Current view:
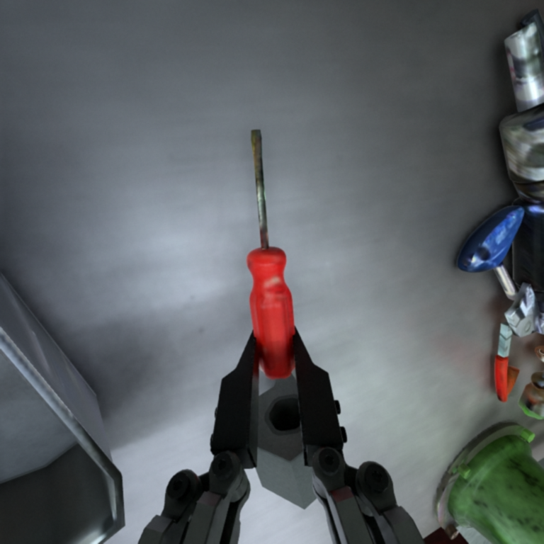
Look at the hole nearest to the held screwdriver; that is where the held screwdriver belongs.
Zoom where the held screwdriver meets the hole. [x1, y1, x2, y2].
[140, 240, 410, 510]
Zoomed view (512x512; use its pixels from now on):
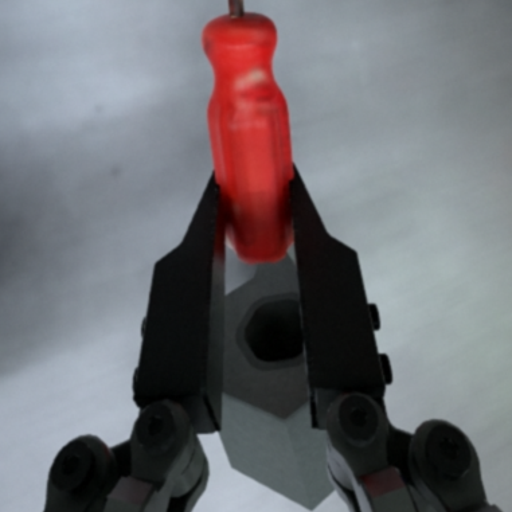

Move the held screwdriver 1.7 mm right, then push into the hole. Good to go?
No. That move goes the wrong way. Tilt the held screwdriver's tail end 8° left, pivoting on its leading end. Move the held screwdriver 1.7 mm left. Then slide it straight in.
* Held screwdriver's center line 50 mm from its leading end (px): (245, 86)
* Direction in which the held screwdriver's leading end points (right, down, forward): [0.10, 0.94, 0.32]

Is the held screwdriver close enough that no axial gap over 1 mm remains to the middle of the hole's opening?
No
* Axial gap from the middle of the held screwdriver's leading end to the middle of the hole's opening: 30.8 mm
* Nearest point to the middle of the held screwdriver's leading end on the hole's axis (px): (256, 249)
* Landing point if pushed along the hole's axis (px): (284, 326)
